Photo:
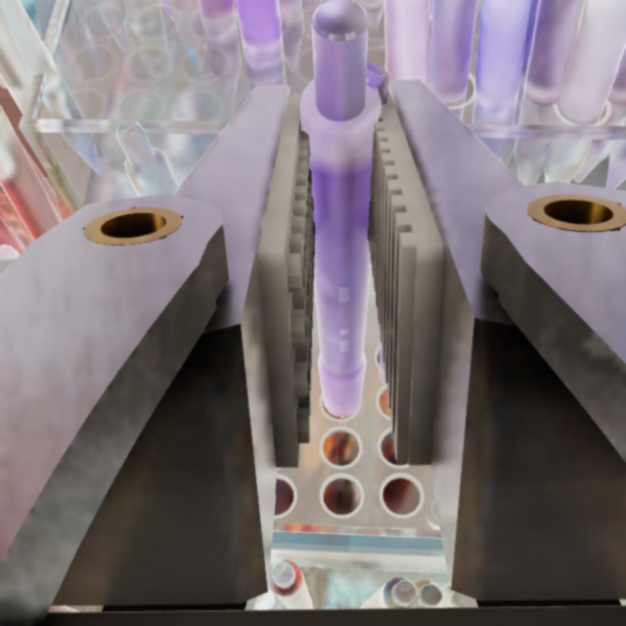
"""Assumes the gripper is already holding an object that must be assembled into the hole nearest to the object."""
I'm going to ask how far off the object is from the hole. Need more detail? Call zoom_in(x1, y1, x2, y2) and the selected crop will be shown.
zoom_in(270, 330, 400, 460)
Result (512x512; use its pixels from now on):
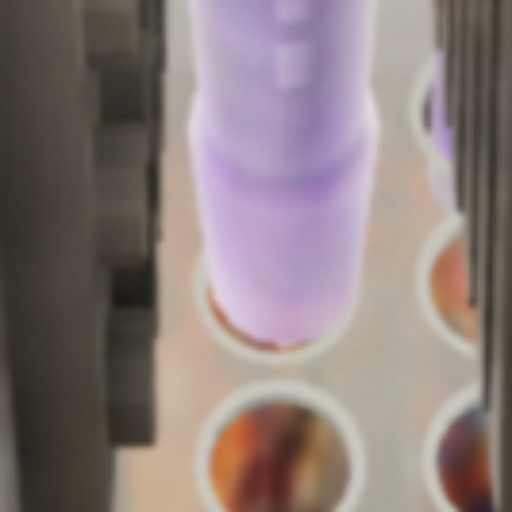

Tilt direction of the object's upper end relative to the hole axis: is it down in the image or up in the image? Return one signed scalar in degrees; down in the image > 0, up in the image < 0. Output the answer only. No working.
0

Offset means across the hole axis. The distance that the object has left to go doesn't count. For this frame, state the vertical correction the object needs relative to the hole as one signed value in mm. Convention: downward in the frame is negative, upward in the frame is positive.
-4.0 mm

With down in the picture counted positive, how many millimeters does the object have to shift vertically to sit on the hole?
4.0 mm

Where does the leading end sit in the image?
(284, 338)

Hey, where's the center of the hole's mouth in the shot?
(279, 463)

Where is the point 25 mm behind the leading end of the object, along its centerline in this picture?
(284, 229)

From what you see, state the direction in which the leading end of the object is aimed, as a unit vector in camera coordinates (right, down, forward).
[0.04, 0.42, 0.91]

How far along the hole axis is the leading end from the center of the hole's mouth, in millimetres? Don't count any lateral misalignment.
Can't tell exactly when looking along the axis: probably 3 to 26 mm. A look from the side would settle it.

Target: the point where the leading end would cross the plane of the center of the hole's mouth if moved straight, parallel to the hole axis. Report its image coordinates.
(285, 413)
